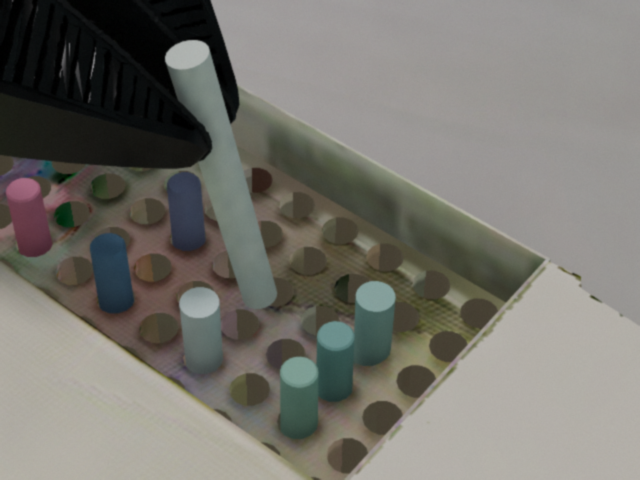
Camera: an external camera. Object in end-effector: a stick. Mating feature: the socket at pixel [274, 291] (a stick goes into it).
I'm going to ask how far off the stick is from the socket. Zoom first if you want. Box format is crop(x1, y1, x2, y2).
crop(150, 130, 390, 370)
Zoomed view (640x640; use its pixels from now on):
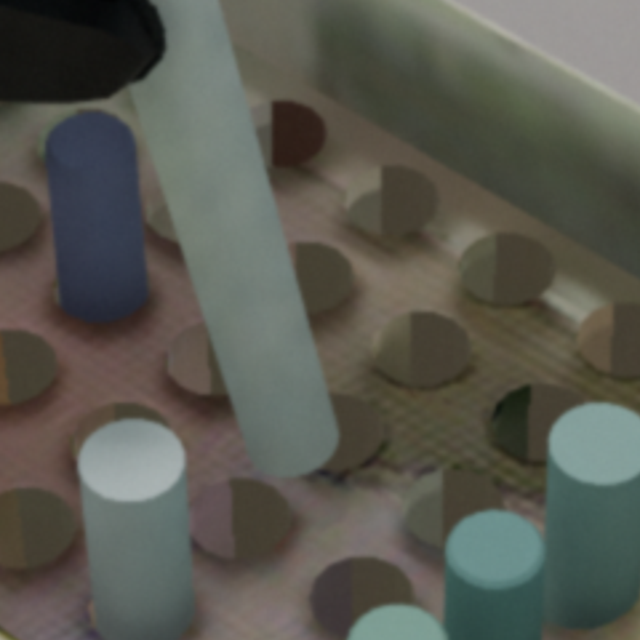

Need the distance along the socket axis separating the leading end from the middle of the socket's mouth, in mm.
7.0 mm

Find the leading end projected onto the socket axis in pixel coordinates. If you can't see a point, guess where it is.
(331, 379)

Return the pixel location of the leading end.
(294, 445)

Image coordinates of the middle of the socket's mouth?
(332, 431)

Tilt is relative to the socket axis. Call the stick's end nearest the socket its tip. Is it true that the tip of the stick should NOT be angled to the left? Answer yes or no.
no

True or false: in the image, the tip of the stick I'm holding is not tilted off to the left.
True

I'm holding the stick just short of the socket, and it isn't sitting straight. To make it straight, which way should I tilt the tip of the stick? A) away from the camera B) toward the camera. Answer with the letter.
A

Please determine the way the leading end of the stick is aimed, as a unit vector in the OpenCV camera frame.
[0.16, 0.68, 0.72]

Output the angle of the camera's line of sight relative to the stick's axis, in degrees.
42 degrees

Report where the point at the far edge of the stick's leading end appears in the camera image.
(294, 410)

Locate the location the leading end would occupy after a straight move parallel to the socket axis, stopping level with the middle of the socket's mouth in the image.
(296, 497)

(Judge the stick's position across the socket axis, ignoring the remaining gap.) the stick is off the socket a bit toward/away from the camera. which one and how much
toward, 7.2 mm

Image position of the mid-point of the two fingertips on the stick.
(177, 18)

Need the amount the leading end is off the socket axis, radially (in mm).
7.9 mm
